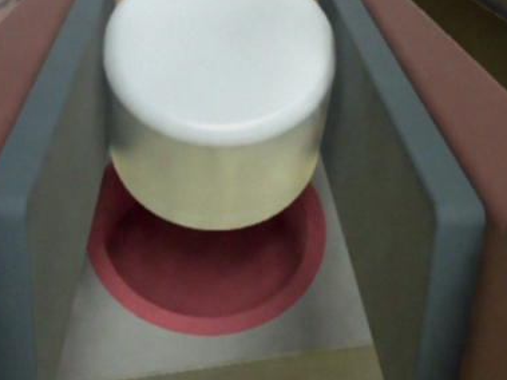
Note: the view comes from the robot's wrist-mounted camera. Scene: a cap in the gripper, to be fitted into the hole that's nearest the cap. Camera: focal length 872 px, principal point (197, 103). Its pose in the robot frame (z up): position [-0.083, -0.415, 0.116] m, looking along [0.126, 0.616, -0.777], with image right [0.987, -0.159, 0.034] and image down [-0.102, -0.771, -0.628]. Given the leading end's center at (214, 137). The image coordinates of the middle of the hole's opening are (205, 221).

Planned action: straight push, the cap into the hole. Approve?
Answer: No. Tilt the cap's top 4° away from the camera, pivoting on its leading end. Shift the cap 1.7 mm away from the camera. Then push it straight in.
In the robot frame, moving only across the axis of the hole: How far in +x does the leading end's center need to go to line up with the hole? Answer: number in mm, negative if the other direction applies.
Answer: 0.1
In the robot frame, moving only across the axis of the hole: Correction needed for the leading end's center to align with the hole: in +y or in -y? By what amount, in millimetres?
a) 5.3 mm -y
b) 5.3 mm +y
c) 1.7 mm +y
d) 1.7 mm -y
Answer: c
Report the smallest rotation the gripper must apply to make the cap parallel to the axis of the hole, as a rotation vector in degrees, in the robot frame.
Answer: [-4, 2, 0]
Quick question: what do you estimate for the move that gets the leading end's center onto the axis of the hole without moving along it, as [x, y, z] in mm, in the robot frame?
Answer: [0.1, 1.7, 0.0]
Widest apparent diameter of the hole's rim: 207 px
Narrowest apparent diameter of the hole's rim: 178 px
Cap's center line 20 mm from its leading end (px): (219, 38)
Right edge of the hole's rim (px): (308, 230)
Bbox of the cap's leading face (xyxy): [109, 55, 318, 231]
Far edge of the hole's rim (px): (211, 139)
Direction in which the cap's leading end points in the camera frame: [-0.01, 0.57, 0.82]
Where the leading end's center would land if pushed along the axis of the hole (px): (206, 231)
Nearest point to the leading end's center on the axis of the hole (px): (212, 126)
